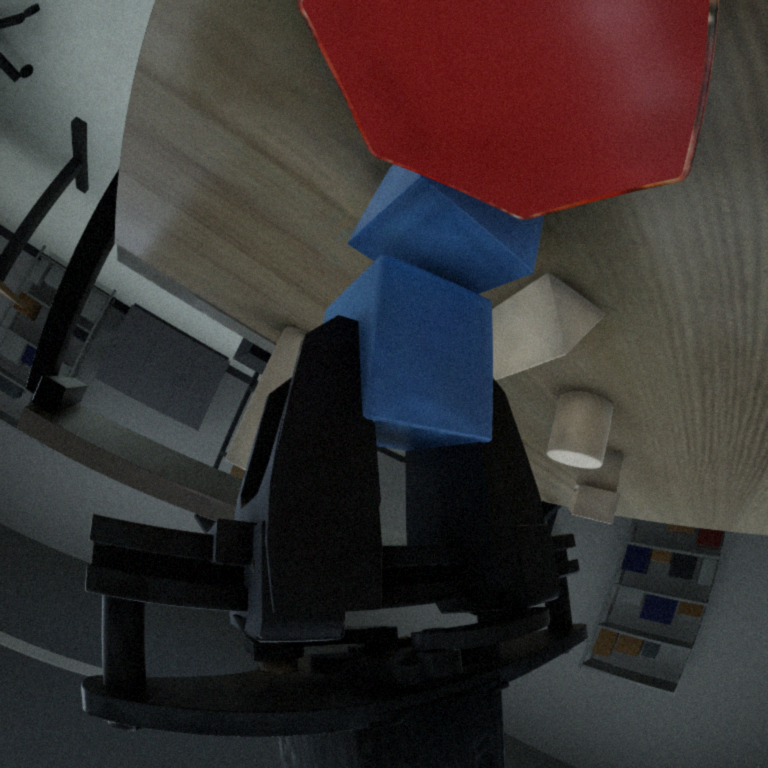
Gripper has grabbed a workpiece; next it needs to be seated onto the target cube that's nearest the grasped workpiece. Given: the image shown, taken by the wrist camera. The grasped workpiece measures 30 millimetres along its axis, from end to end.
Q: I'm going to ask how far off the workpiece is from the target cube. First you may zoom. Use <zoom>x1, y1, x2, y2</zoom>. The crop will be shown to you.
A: <zoom>210, 170, 590, 550</zoom>
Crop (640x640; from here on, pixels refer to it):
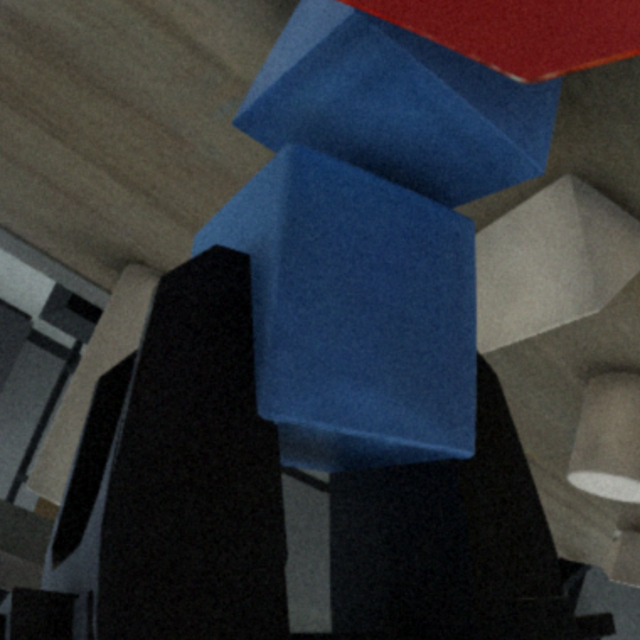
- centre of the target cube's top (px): (376, 143)
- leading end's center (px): (327, 225)
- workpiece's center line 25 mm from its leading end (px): (312, 412)
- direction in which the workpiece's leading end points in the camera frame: [0.09, -0.95, 0.28]
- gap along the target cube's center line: 7.7 mm
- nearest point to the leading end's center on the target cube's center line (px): (357, 192)
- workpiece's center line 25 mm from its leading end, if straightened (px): (257, 399)
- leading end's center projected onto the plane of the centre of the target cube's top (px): (346, 179)
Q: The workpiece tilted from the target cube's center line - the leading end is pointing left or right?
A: left
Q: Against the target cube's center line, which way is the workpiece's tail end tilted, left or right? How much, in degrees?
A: right, 15 degrees
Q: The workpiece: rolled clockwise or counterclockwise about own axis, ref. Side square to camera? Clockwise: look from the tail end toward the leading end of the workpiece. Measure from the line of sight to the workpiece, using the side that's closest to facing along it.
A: clockwise
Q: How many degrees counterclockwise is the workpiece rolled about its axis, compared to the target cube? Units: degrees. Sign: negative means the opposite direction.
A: 1
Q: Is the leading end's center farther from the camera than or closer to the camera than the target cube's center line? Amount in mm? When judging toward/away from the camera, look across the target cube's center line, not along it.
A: farther, 10.3 mm
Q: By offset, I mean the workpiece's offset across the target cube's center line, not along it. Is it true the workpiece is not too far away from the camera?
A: No
